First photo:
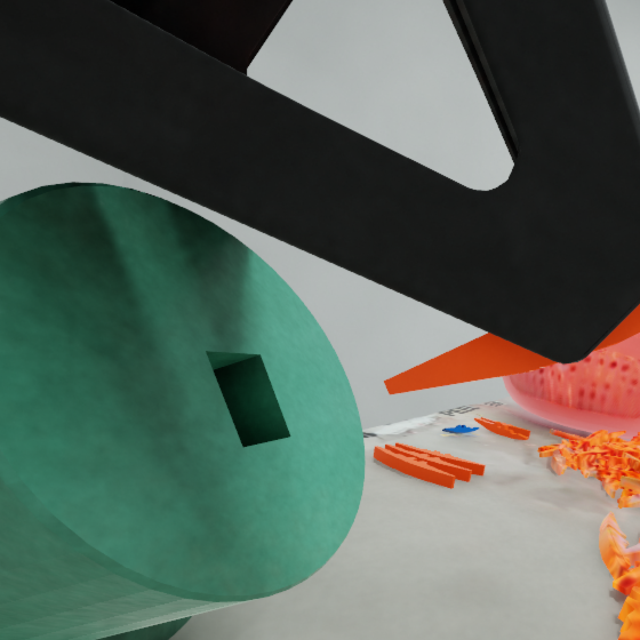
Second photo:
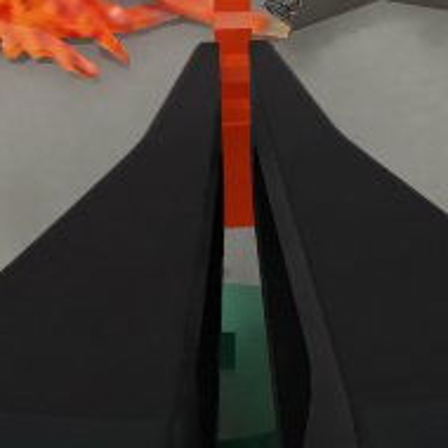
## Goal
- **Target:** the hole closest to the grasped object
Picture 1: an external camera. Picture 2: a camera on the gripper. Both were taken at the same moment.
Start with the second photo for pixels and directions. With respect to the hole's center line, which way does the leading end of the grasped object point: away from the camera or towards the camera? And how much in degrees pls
Away, 6°

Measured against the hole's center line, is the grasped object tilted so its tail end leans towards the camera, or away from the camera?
Towards

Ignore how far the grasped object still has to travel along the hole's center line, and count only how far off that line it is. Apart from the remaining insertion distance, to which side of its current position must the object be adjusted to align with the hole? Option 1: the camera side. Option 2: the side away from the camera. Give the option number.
1

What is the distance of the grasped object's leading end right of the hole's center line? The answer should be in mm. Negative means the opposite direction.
5.4

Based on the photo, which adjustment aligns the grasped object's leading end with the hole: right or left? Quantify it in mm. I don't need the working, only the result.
Left, 5.4 mm

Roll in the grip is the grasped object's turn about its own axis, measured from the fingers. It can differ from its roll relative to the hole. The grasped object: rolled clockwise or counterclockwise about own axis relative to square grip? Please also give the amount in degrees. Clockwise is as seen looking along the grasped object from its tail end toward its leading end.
0°
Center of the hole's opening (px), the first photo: (252, 397)
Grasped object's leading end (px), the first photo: (398, 388)
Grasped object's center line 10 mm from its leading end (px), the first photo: (480, 352)
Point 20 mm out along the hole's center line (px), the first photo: (397, 352)
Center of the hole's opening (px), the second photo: (208, 350)
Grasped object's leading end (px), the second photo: (238, 224)
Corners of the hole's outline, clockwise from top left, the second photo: (184, 332), (235, 331), (235, 369), (180, 370)
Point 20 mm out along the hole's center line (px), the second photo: (203, 243)
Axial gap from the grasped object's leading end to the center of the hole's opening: 20.9 mm
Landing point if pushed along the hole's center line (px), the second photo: (242, 335)
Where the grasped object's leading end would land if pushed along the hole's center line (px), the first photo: (231, 438)

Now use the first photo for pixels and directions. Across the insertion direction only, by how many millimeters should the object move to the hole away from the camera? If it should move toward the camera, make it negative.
+5.8 mm

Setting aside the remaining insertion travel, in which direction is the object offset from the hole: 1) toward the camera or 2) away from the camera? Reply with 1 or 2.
1
